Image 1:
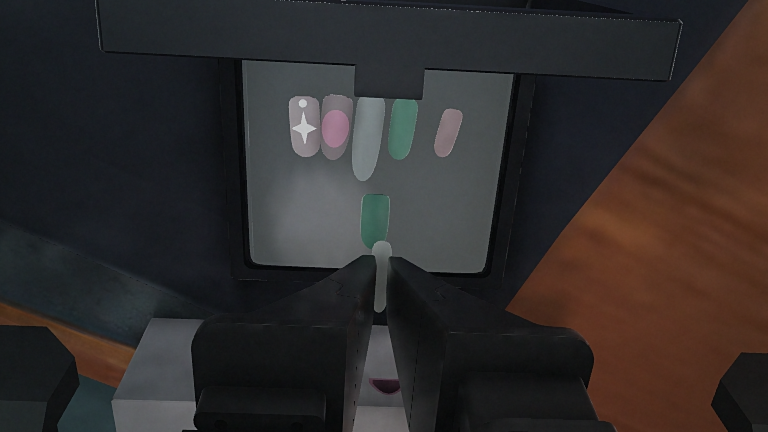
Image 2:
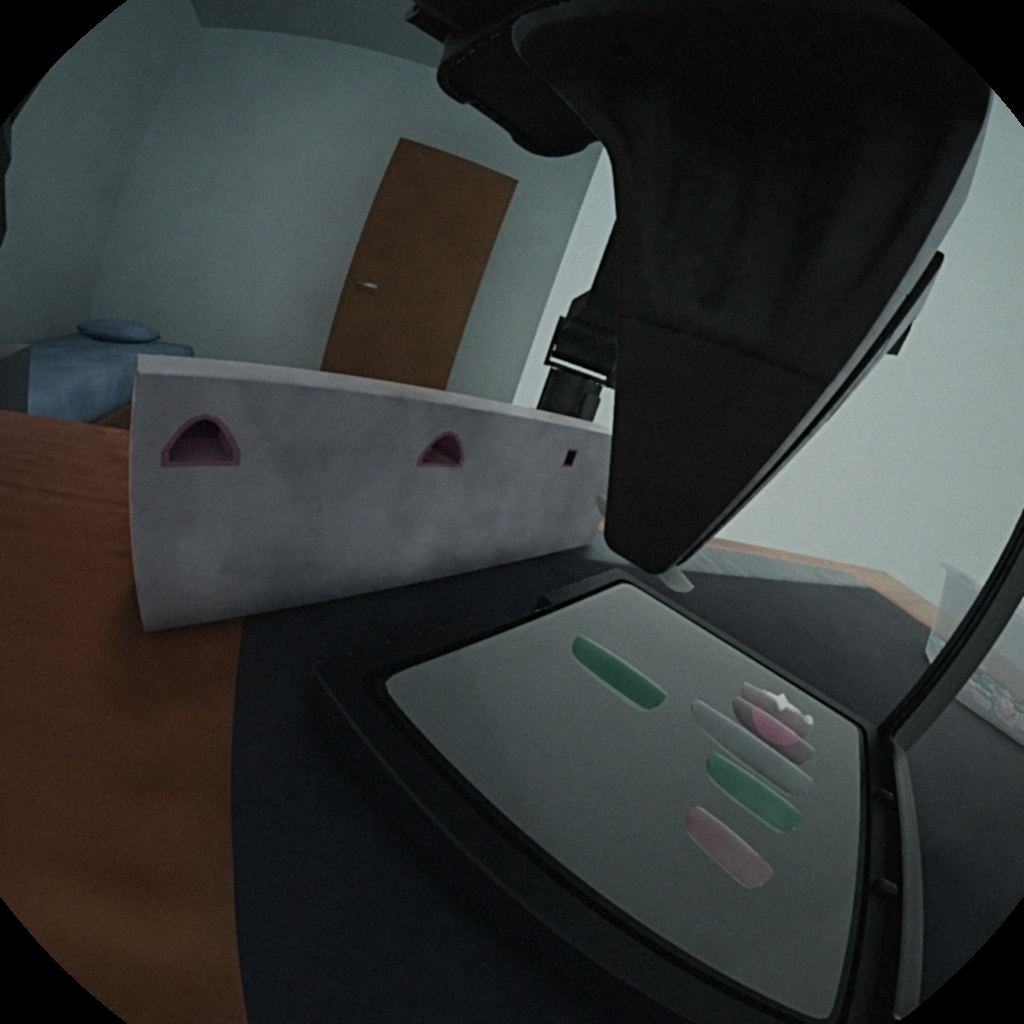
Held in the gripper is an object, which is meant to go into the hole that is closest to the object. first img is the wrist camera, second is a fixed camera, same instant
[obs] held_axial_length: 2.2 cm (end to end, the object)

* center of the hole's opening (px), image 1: (388, 386)
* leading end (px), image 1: (378, 311)
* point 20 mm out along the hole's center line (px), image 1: (392, 338)
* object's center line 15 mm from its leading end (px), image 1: (381, 263)
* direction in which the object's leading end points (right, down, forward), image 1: [-0.05, 0.98, 0.20]
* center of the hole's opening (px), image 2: (445, 449)
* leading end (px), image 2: (597, 496)
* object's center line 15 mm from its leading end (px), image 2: (660, 558)
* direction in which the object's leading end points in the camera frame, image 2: [-0.60, -0.67, 0.45]
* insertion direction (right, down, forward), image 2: [-0.71, -0.44, 0.55]
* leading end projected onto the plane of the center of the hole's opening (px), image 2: (468, 430)
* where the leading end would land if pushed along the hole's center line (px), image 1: (373, 396)
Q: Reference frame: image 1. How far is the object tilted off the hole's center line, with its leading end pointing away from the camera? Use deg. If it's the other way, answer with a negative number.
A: -15.7
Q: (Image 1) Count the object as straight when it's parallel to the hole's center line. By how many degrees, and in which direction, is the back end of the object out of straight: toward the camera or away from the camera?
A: 15.7°, away from the camera
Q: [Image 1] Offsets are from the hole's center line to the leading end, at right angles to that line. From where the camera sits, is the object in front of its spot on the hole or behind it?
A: in front
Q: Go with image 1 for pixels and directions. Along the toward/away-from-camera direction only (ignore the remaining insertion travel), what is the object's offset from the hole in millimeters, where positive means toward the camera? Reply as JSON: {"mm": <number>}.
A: {"mm": 4.8}
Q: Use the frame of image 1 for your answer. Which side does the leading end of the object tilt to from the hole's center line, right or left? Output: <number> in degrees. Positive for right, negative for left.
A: 0.8
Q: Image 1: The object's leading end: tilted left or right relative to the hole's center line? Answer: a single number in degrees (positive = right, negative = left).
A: 0.8
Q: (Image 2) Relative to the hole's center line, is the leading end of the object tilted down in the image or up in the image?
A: up
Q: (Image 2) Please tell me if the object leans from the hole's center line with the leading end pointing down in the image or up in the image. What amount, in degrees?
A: 15.1 deg up
